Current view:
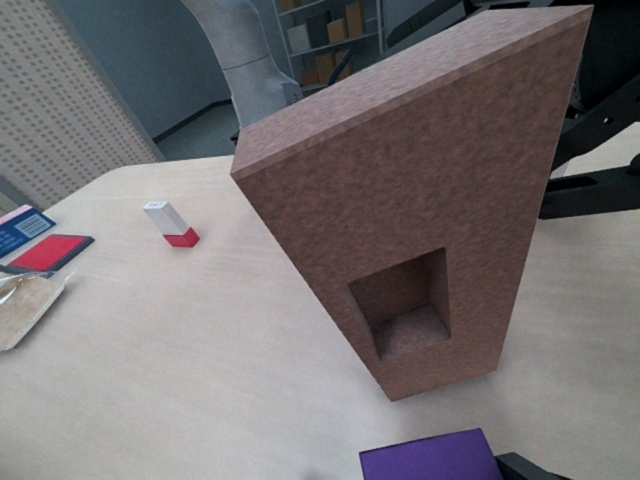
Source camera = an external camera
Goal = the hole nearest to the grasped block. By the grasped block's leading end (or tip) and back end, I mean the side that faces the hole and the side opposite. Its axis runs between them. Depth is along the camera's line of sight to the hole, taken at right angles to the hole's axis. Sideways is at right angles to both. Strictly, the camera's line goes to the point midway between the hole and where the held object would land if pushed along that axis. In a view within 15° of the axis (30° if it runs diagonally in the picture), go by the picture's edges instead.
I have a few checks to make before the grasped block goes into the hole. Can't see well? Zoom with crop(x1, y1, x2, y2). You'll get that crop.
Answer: crop(120, 100, 500, 480)
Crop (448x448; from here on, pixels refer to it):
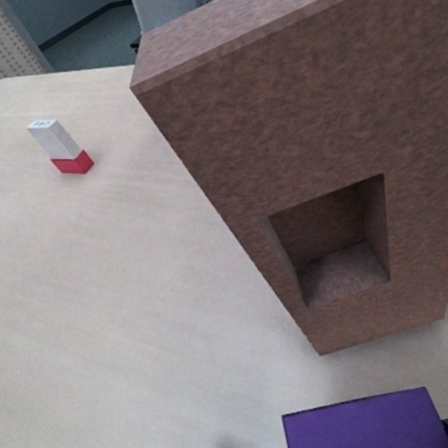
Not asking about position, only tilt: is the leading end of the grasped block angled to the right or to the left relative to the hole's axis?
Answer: right
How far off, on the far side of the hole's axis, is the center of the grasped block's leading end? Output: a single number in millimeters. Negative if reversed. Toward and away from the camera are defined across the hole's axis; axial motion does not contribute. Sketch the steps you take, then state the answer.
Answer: Leading end at (334, 404), hole at (336, 256)
Gap along the axis ≈ 31.4 mm
Pushed straight in, it lands at (300, 299)
Its miss has a component of 29.3 px further from the camera
Scale that way ≈ 1.33 px/mm
Offset = 29.3 / 1.33 = 22.0 mm
Answer: 22.0
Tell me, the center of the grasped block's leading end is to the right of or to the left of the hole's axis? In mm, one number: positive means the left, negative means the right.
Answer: 16.7
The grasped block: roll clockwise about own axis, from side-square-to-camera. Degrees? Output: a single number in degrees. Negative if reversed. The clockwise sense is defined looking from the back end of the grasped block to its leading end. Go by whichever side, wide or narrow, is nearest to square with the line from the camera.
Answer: 8
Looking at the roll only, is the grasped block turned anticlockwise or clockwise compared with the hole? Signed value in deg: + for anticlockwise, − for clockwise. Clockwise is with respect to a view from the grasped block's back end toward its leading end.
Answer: -13
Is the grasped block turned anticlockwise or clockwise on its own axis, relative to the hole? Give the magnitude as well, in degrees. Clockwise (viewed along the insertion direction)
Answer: clockwise, 13 degrees
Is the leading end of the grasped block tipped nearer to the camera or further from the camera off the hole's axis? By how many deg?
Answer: nearer, 8 degrees
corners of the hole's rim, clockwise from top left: (256, 219), (383, 172), (390, 281), (307, 308)
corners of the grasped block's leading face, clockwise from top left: (281, 415), (364, 397), (427, 385), (281, 417)
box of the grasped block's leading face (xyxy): [281, 385, 427, 417]
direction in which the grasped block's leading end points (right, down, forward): [-0.16, -0.75, 0.64]
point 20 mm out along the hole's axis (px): (367, 321)
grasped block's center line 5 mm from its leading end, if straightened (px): (341, 426)
